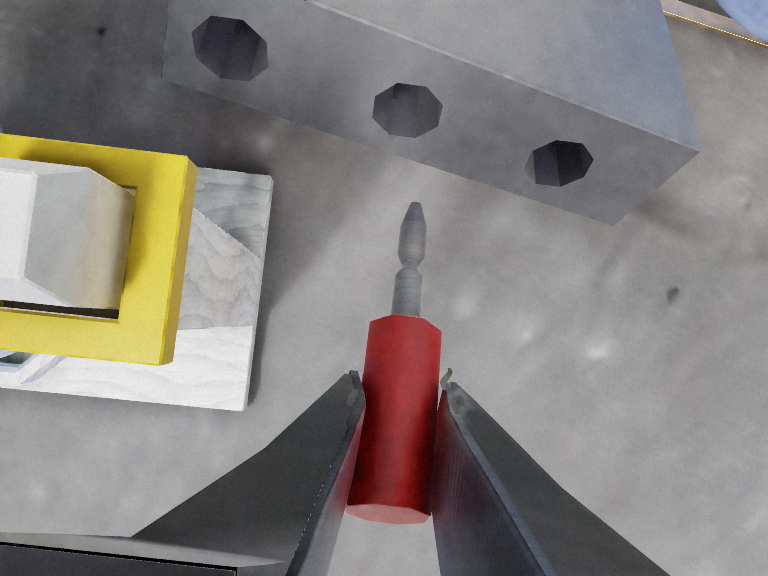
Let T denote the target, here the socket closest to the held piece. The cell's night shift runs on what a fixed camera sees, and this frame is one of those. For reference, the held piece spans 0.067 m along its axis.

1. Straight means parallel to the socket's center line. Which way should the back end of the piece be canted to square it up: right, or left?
It should be canted right.

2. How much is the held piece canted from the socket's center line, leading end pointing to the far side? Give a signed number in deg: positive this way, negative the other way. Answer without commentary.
-0.8

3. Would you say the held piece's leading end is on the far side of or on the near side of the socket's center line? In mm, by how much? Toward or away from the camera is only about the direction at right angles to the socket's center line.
far side, 10.8 mm

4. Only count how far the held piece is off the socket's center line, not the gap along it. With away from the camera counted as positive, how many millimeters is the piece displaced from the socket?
10.8 mm

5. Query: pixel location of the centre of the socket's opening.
(407, 111)

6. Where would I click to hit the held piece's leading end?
(415, 204)

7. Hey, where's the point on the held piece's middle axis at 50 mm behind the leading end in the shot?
(396, 418)

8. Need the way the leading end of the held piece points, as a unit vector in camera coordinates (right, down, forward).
[0.10, -0.85, 0.52]

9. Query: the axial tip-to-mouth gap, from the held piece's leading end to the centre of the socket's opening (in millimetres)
17.7 mm

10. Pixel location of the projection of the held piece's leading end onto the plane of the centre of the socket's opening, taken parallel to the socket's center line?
(418, 147)

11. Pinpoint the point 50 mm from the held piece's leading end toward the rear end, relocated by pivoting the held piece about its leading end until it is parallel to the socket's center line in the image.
(405, 417)

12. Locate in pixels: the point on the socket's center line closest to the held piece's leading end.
(403, 170)
